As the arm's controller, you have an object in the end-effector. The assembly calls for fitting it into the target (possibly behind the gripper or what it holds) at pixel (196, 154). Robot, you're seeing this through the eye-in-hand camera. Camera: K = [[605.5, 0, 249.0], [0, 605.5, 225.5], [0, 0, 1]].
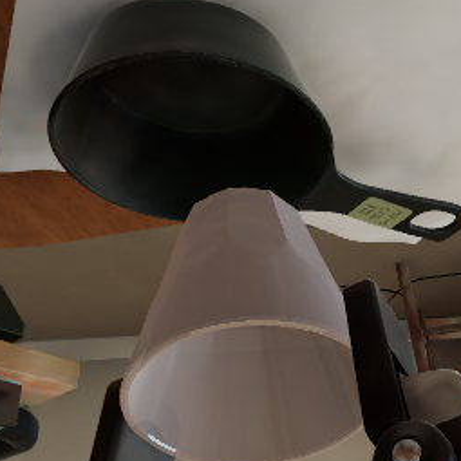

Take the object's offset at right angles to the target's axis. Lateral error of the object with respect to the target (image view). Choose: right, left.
Right
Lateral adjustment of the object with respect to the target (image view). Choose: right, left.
Left
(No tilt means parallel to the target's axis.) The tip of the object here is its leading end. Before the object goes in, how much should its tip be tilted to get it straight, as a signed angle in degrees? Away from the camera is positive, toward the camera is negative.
-16.4°
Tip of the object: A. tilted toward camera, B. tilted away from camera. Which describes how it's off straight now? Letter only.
B
